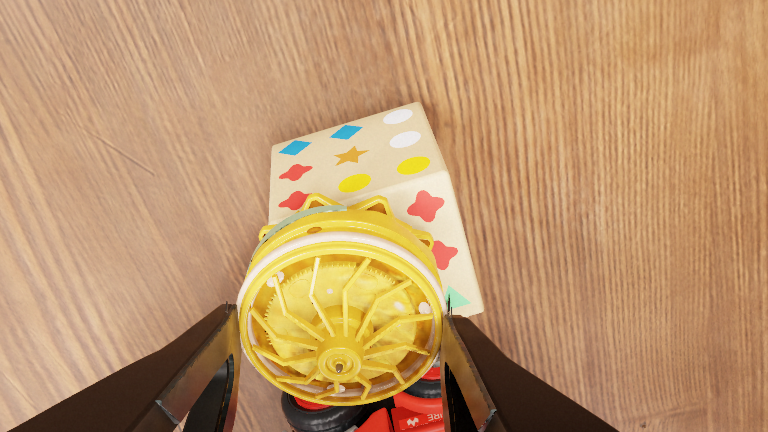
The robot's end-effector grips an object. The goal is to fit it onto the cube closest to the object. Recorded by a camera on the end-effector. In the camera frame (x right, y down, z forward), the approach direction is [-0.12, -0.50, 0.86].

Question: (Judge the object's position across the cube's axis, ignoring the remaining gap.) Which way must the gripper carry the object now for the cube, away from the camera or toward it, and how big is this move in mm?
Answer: Away from the camera, 6.6 mm.

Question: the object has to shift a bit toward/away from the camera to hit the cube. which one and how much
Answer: away, 6.6 mm

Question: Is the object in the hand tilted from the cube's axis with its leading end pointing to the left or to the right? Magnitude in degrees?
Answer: 6° right

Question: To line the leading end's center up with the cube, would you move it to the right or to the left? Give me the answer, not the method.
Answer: Right

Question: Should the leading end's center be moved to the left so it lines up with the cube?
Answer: No
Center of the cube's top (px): [383, 272]
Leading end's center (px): [345, 271]
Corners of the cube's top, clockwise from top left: [267, 226], [448, 170], [487, 313], [326, 361]
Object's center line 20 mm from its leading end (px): [342, 319]
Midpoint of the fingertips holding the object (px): [341, 328]
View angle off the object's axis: 35°
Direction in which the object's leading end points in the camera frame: [-0.01, -0.51, 0.86]
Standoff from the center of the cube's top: 6.2 mm
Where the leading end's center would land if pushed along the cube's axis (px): [344, 258]
